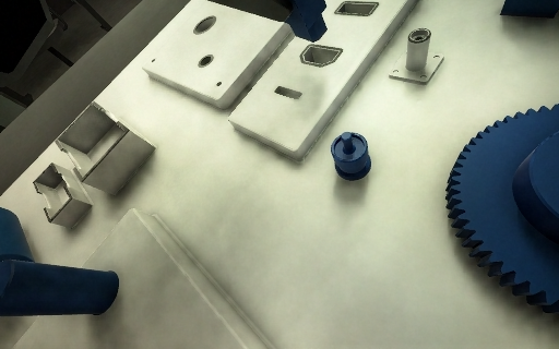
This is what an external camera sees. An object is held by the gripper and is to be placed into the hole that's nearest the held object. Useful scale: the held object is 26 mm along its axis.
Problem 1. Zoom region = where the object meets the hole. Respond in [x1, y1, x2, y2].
[250, 0, 360, 110]
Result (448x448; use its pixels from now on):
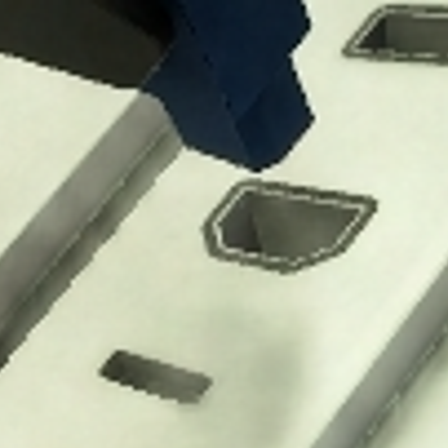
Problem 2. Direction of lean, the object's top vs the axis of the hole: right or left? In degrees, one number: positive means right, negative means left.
-8
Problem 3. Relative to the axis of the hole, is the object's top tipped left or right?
Left
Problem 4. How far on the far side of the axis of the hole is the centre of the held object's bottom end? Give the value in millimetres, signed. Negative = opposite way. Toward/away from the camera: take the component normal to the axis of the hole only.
-2.5
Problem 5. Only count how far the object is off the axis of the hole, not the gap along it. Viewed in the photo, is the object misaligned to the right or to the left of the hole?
Left
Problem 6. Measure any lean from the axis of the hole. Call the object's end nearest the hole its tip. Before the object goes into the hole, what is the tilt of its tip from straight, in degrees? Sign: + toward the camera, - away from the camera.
-6°
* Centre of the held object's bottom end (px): [242, 132]
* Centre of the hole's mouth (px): [279, 225]
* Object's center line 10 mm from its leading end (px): [207, 58]
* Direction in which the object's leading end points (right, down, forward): [0.47, 0.32, 0.82]
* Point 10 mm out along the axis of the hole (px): [260, 156]
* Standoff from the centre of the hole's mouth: 15.3 mm
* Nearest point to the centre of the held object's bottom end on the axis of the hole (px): [249, 116]
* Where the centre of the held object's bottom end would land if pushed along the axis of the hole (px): [272, 241]
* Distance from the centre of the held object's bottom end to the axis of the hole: 2.8 mm
